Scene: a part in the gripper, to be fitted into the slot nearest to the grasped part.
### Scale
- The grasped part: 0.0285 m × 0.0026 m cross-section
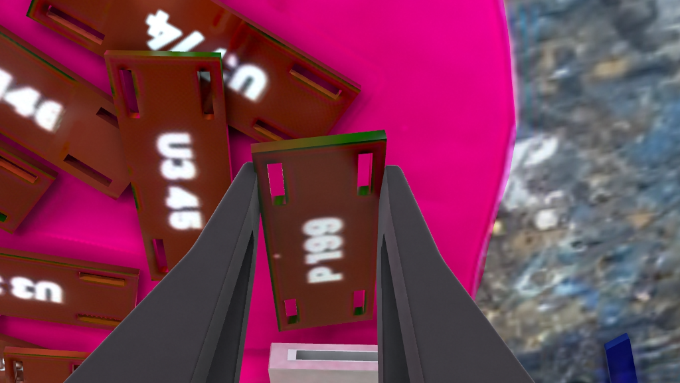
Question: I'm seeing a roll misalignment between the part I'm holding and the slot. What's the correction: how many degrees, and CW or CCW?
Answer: 10° CW
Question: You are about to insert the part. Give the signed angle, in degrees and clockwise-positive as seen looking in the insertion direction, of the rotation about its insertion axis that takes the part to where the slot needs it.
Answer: +10°
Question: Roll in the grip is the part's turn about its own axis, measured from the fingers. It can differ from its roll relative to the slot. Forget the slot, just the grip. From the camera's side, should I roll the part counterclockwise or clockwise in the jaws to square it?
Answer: clockwise
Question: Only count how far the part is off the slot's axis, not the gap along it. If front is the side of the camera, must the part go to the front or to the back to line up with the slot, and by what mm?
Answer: To the front, 1.7 mm.
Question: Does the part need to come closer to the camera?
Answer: Yes.
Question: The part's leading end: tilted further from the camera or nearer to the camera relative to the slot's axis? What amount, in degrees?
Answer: further, 4°
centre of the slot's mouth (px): (341, 355)
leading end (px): (325, 321)
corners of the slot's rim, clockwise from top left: (296, 350), (387, 352), (387, 361), (295, 359)
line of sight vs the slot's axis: 29°
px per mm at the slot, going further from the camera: 2.8
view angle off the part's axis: 28°
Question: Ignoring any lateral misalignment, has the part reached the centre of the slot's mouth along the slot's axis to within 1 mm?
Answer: no
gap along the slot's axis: 18.0 mm
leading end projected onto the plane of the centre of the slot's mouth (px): (326, 351)
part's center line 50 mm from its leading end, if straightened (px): (320, 214)
